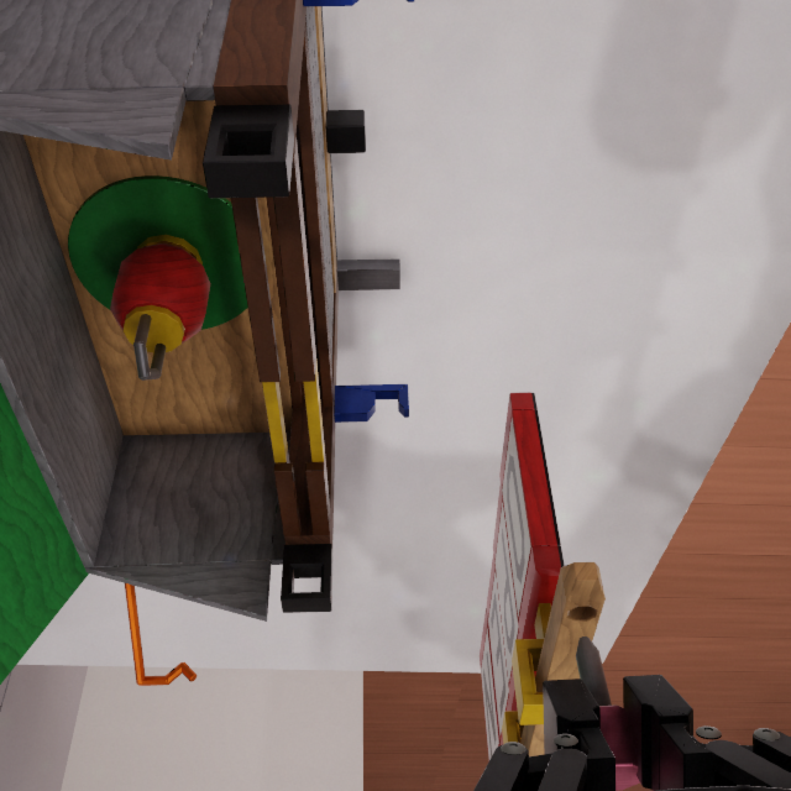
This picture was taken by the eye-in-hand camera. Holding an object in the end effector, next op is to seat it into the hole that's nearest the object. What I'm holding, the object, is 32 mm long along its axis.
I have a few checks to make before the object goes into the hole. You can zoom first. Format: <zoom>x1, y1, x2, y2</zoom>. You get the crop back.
<zoom>460, 540, 700, 780</zoom>
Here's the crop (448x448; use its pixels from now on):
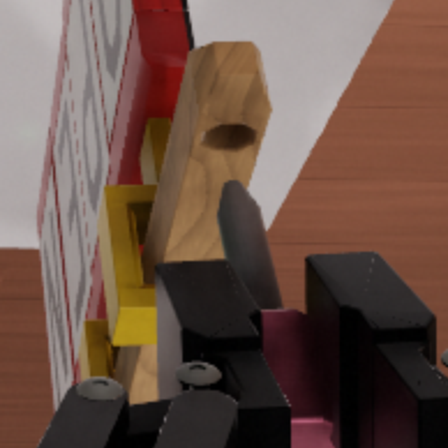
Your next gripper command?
Swing the object's tail end 2 degrees to the left, pivoting on its leading end. Shift the object 1 mm to the right and 1 mm further from the camera. Then guide it straight in.
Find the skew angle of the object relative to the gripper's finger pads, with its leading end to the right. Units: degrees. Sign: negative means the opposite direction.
0
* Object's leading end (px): (231, 182)
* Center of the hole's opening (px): (228, 137)
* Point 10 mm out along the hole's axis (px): (242, 211)
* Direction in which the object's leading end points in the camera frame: [-0.06, -0.71, 0.70]
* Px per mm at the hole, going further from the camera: 4.0
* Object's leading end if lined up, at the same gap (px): (237, 186)
